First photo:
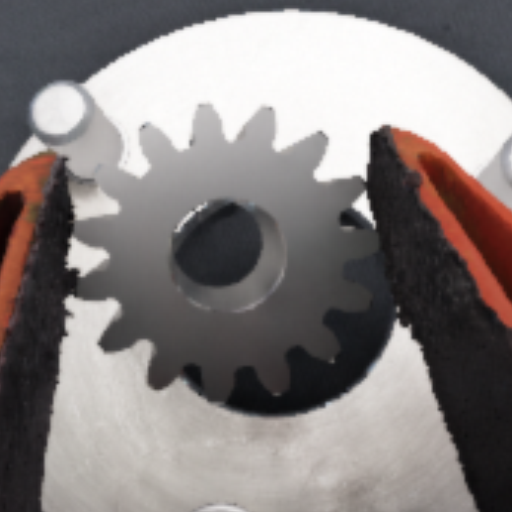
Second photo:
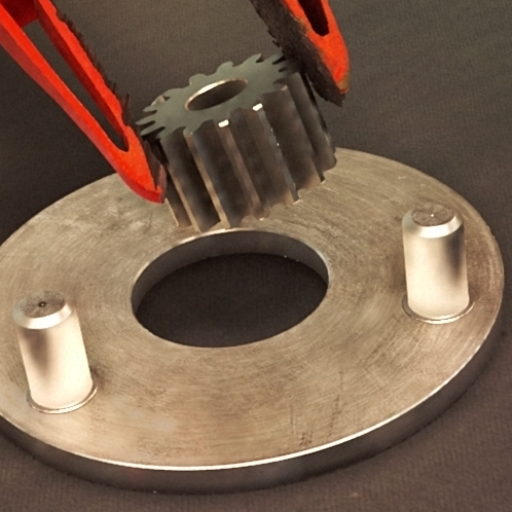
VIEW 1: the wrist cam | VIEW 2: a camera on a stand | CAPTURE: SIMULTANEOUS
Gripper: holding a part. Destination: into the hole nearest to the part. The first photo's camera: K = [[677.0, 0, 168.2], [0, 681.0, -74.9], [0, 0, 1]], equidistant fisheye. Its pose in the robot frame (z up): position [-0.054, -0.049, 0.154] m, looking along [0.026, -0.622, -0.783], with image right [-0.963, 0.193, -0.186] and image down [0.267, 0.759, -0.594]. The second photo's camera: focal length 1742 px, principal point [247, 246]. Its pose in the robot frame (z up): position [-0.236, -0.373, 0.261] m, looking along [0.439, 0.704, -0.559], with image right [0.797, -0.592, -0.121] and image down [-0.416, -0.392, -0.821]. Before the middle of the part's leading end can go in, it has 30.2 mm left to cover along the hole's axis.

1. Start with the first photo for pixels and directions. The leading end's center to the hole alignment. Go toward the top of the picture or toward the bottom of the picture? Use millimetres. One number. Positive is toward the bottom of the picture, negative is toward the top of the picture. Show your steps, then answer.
Leading end at [217, 243], hole at [274, 298]
Gap along the axis ≈ 30.2 mm
Pushed straight in, it lands at [234, 268]
Its miss has a component of 32.8 px toward the top of the picture
Scale that way ≈ 4.6 px/mm
Offset = 32.8 / 4.6 = 7.1 mm
Answer: 7.1

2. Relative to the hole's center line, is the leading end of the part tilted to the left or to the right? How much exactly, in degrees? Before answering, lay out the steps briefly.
Leading end at [217, 243]
20 mm back along its center line: [224, 252]
If it were straight, that would be at [200, 219]
The difference has a component of 23.1 px to the right
At about 7.07 px/mm, that's 23.1 / 7.07 = 3.3 mm
Its top leans asin(3.3 / 20) = 9° that way, so its leading end points to the left
Answer: left, 9 degrees

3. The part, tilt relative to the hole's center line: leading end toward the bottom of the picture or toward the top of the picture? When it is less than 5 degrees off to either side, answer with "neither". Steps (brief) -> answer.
Leading end at [217, 243]
20 mm back along its center line: [224, 252]
If it were straight, that would be at [200, 219]
The difference has a component of 33.4 px toward the bottom of the picture
At about 6.79 px/mm, that's 33.4 / 6.79 = 4.9 mm
Its top leans asin(4.9 / 20) = 14° that way, so its leading end points toward the top of the picture
Answer: up
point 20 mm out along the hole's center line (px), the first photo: [269, 288]
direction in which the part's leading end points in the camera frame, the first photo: [0.02, 0.39, 0.92]
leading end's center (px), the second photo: [255, 186]
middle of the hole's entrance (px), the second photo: [229, 285]
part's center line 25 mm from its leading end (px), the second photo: [216, 95]
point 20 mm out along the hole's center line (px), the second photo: [218, 219]
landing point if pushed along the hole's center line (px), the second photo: [269, 288]
